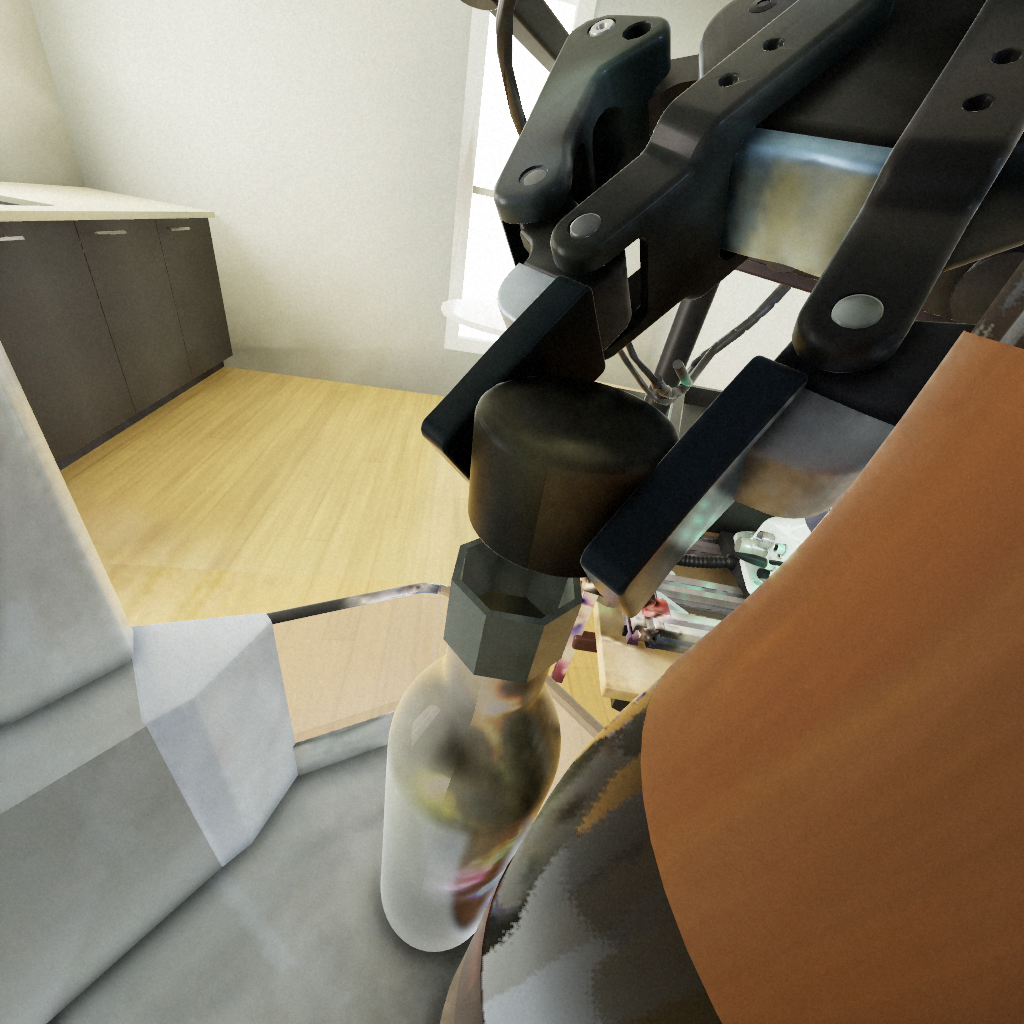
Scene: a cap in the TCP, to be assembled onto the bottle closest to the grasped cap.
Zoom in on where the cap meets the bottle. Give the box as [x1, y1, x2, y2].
[320, 300, 710, 690]
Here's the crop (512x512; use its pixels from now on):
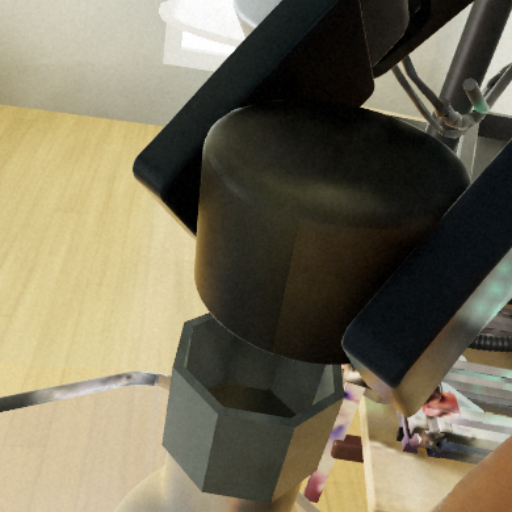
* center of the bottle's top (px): (259, 357)
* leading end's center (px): (308, 282)
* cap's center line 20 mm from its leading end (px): (342, 147)
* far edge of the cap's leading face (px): (322, 222)
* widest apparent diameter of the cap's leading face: 232 px
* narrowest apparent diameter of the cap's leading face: 144 px
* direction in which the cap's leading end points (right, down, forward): [-0.13, 0.77, 0.63]
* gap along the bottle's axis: 0.0123 m
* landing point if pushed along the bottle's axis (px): (289, 350)

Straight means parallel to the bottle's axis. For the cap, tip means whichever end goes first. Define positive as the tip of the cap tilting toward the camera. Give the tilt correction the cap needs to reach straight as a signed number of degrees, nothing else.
5

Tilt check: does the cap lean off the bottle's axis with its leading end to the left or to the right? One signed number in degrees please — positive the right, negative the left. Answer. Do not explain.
2

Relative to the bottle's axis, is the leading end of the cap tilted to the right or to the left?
right

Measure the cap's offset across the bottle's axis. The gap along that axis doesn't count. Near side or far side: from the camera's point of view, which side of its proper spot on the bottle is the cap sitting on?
Far side
